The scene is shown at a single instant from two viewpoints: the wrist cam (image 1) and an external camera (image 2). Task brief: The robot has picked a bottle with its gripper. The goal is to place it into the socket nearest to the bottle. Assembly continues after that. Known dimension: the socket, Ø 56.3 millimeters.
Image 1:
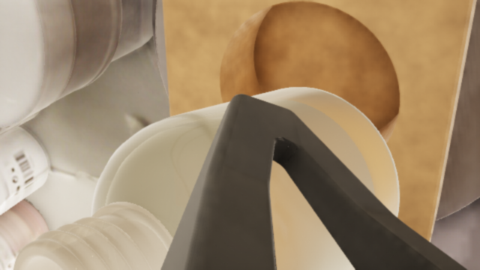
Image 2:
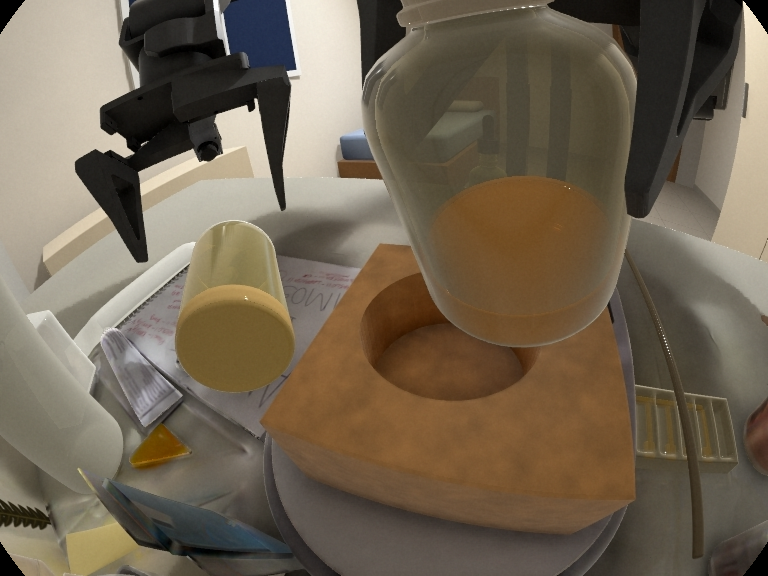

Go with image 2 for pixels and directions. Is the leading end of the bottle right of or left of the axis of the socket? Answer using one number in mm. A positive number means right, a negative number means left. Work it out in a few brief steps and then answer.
Leading end at (521, 267), socket at (452, 321)
Gap along the axis ≈ 16.3 mm
Pushed straight in, it lands at (514, 310)
Its miss has a component of 60.4 px right
Scale that way ≈ 3.19 px/mm
Offset = 60.4 / 3.19 = 18.9 mm
Answer: 18.9

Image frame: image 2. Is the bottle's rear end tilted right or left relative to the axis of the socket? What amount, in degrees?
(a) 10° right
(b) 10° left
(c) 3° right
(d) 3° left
b

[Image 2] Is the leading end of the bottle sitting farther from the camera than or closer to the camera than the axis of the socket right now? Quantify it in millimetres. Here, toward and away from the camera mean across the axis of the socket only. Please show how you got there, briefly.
Image 2: leading end at (521, 267), socket at (452, 321)
Image 1: leading end at (312, 179), socket at (304, 94)
Let g be the gap along the axis, d the offset away from image 2's camera, and s the offset to the right in image 2
s ≈ 18.9 mm
In image 2 it looks 15.7 mm out along the axis: 0.72 g + 0.68 d - 0.09 s = 15.7
In image 1 it looks 16.7 mm out along the axis: 0.47 g - 0.53 d + 0.71 s = 16.7
Solving: g = 16.3 mm, d = 8.3 mm
Answer: 8.3 mm farther

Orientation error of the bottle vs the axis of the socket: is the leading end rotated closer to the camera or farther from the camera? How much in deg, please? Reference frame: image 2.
14° farther
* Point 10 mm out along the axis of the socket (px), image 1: (293, 107)
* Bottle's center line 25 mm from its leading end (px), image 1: (261, 205)
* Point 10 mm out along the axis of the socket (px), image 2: (452, 295)
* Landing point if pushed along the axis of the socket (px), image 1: (328, 154)

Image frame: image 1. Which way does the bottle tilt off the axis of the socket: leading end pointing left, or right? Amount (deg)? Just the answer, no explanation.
14° right
